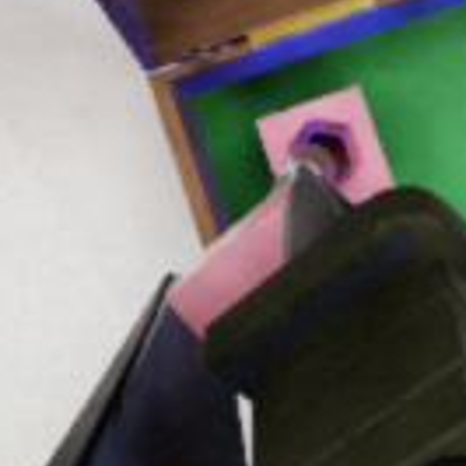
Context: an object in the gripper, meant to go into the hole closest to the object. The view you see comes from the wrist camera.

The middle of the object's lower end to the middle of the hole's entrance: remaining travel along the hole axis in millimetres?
Hard to tell when looking along the axis: about 0 to 23 mm. A look from the side would settle it.
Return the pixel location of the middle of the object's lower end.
[311, 166]
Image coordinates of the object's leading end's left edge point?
[287, 164]
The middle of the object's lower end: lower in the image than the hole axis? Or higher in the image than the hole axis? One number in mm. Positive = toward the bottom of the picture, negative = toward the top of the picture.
2.8
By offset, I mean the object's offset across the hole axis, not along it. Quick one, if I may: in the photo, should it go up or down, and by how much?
Up, 2.8 mm
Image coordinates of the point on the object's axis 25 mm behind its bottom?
[289, 202]
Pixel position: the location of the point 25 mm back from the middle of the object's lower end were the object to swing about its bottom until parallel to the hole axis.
[310, 162]
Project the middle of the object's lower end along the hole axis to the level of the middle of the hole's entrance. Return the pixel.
[311, 166]
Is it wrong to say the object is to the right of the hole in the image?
Yes
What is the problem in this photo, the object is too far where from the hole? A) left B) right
A
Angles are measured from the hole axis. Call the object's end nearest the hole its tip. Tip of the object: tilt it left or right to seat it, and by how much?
Left by 11°
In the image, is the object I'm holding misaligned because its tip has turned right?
Yes
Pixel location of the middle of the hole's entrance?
[324, 154]
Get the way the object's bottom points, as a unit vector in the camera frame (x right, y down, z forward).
[0.26, -0.20, 0.95]
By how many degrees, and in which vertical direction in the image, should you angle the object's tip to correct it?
19° down
